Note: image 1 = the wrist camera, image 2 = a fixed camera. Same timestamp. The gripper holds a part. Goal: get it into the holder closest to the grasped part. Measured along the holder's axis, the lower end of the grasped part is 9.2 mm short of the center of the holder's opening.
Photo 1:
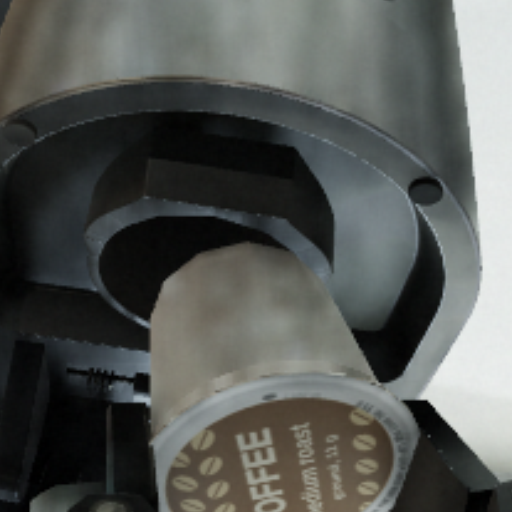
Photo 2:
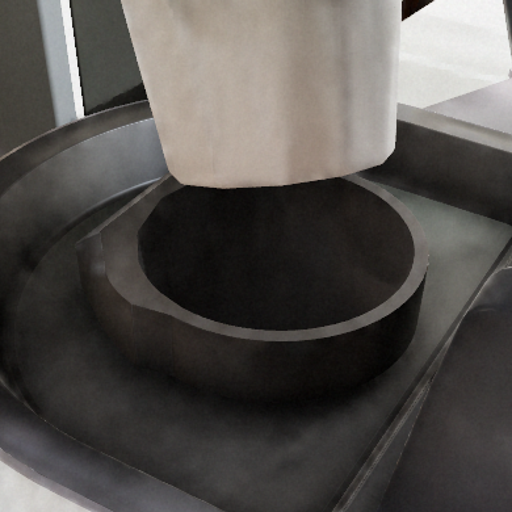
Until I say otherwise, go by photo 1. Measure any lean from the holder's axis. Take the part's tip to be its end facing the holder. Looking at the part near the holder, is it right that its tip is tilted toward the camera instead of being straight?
No

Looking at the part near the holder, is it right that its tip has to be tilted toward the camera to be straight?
Yes

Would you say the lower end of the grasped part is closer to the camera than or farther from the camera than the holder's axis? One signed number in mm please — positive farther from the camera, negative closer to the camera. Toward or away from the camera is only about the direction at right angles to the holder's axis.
-3

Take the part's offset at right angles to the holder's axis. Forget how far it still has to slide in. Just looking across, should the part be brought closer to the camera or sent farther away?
farther away

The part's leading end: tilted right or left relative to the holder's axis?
Left

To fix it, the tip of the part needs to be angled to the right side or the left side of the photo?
It needs to be angled to the right side.
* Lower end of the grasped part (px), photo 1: [239, 311]
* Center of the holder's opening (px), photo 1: [203, 280]
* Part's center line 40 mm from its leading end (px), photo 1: [277, 461]
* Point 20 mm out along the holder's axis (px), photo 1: [193, 360]
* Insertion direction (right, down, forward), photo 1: [0.16, -0.86, 0.49]
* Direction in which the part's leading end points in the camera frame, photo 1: [-0.07, -0.69, 0.72]
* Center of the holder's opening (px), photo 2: [276, 241]
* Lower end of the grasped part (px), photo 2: [282, 165]
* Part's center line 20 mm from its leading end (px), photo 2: [269, 37]
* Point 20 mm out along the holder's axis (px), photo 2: [280, 131]
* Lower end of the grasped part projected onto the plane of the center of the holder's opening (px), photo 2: [280, 212]
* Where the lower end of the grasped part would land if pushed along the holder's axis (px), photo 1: [242, 275]

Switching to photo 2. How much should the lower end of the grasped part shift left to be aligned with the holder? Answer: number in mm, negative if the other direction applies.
1

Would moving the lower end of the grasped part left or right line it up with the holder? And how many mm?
Left, 1 mm

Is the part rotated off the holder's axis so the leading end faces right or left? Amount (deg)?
Right, 8 degrees

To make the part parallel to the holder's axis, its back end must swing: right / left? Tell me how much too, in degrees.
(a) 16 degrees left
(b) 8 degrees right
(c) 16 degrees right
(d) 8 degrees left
b
